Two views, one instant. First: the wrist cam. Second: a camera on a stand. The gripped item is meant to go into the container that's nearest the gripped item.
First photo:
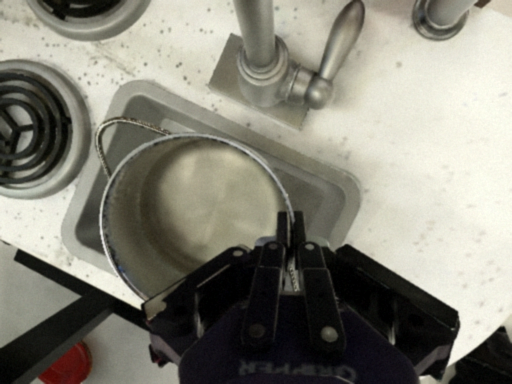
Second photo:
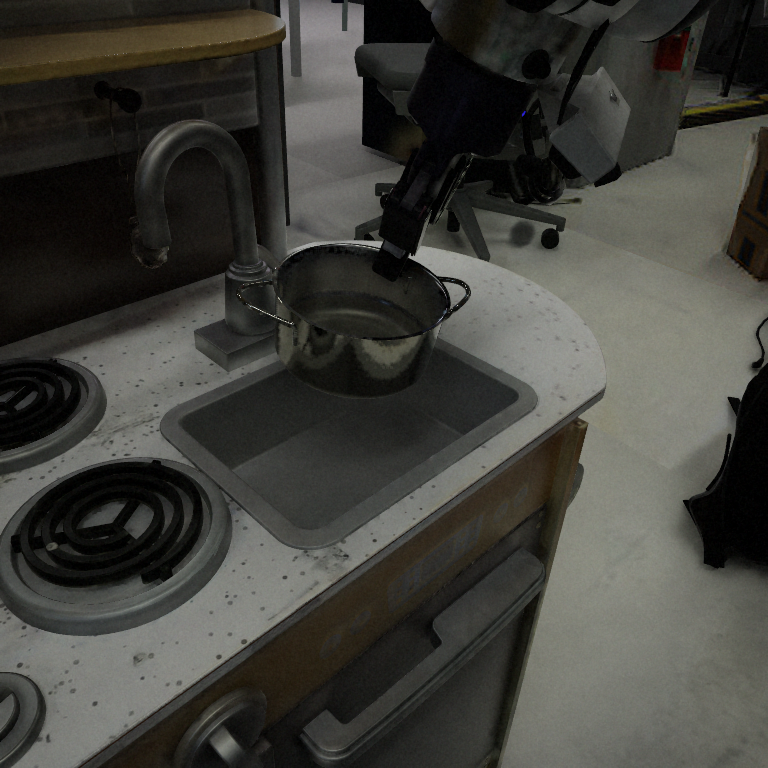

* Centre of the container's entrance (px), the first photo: (205, 216)
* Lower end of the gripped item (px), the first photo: (216, 208)
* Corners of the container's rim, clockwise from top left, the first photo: (132, 89), (351, 192), (277, 340), (71, 238)
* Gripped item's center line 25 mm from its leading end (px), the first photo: (209, 217)
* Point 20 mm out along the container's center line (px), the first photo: (199, 220)
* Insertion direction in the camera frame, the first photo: [0.08, -0.07, 0.99]
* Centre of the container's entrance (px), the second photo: (356, 406)
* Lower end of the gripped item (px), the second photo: (351, 355)
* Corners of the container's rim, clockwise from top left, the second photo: (172, 419), (388, 321), (527, 394), (308, 536)
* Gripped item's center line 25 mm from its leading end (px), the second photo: (355, 328)
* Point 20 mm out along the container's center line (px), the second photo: (357, 385)
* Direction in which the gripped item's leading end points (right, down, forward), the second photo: [-0.16, 0.77, 0.62]
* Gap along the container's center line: 33.2 mm
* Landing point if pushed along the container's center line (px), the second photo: (351, 390)
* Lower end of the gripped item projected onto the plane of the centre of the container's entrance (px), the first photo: (224, 203)
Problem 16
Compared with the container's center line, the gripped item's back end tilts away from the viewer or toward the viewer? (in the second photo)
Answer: Toward
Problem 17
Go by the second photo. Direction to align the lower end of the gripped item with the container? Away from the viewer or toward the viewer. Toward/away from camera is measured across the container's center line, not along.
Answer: Toward
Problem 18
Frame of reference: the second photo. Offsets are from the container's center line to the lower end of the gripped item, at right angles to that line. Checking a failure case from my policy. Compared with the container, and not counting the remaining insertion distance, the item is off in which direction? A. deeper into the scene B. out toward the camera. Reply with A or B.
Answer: A
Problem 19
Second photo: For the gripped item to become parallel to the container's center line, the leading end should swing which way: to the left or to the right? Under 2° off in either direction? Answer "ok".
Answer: Right
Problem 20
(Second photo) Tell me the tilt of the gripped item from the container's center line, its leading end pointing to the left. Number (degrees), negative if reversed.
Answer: +7
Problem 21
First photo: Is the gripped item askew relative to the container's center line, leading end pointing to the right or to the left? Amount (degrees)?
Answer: 1° right
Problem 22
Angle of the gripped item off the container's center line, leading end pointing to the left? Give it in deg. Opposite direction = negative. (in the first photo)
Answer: -1
